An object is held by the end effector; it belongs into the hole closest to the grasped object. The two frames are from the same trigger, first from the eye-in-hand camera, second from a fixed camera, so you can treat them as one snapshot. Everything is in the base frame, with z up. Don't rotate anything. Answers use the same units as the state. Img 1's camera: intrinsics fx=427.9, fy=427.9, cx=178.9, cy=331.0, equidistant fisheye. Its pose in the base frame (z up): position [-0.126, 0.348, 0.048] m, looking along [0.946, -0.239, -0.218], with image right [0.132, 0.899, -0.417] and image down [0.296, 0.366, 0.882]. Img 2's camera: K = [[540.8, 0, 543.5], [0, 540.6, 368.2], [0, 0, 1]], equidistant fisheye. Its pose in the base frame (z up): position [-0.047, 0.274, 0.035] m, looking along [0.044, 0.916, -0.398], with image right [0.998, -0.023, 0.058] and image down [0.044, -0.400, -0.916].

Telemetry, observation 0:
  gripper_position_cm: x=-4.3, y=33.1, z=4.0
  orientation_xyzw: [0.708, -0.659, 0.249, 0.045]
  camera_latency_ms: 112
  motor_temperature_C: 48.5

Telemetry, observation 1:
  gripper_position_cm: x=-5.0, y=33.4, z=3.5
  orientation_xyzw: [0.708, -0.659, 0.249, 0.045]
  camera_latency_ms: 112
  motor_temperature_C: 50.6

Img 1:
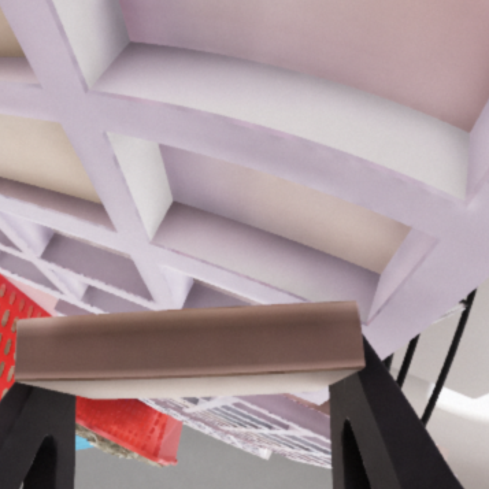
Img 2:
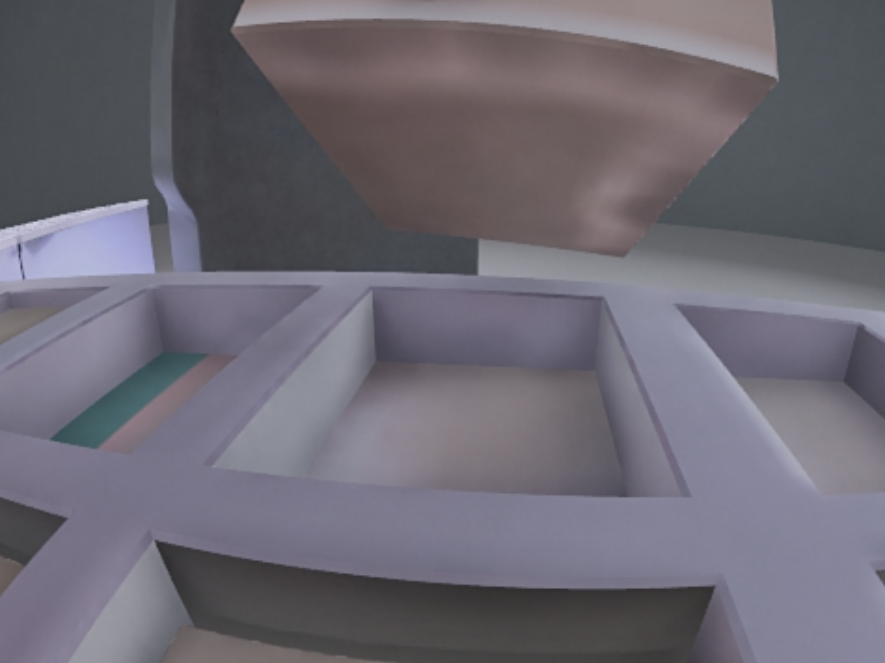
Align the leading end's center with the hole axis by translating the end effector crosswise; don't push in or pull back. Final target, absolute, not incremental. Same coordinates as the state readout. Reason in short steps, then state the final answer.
Now at x=-5.0, y=33.4, z=3.5
Move by x=-0.4, y=0.4, z=0.0
x: -5.0 - 0.4 = -5.4
y: 33.4 + 0.4 = 33.8
z: 3.5 + 0.0 = 3.5
Answer: x=-5.4, y=33.8, z=3.5

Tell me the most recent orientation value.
[0.708, -0.659, 0.249, 0.045]

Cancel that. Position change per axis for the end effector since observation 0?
x=-0.7, y=0.3, z=-0.5
